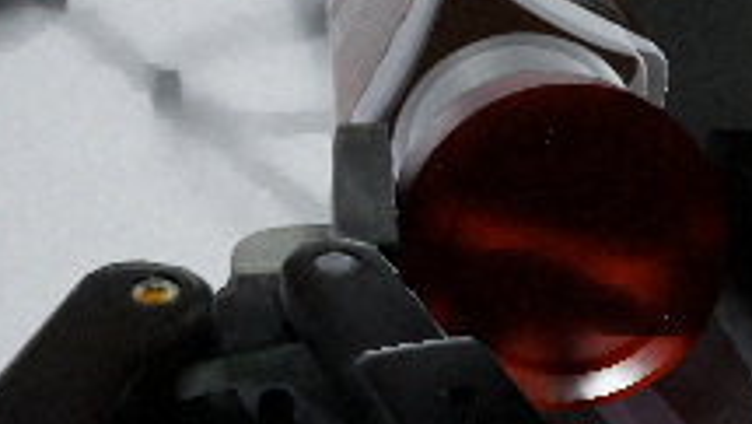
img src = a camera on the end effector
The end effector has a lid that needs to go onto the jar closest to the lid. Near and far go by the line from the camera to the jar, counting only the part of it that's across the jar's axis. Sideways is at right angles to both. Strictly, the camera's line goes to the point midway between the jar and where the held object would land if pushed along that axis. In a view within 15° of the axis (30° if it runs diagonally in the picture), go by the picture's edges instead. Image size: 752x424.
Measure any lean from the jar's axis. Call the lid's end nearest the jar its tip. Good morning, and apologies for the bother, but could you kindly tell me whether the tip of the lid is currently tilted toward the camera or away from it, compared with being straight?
Away
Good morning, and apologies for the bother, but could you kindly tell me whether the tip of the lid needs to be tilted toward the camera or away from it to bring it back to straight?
Toward
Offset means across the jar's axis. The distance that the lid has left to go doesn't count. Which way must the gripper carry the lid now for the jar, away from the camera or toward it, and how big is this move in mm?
Toward the camera, 2.2 mm.
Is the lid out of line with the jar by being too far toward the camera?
No
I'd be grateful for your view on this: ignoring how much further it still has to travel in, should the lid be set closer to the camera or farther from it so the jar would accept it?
closer
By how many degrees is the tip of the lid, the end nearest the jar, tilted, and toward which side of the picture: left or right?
6° to the left
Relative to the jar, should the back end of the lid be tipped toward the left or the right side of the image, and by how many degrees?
Toward the left side, 6 degrees
